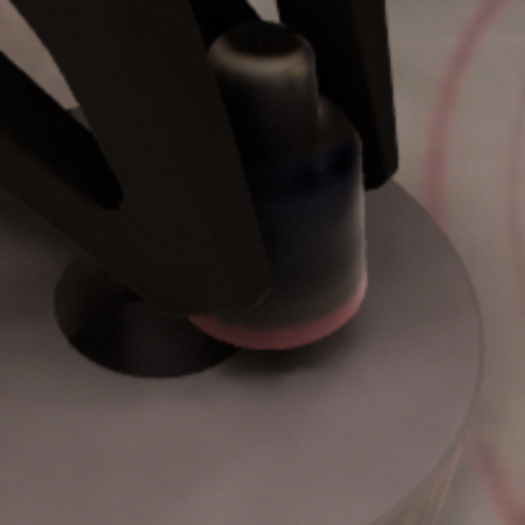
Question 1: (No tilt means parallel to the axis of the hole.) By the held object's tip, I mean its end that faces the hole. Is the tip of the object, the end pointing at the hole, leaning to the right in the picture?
Yes

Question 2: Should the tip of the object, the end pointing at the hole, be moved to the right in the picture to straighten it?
No

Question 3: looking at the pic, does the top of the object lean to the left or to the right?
left

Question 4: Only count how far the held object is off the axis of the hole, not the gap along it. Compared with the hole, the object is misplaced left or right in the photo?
Right
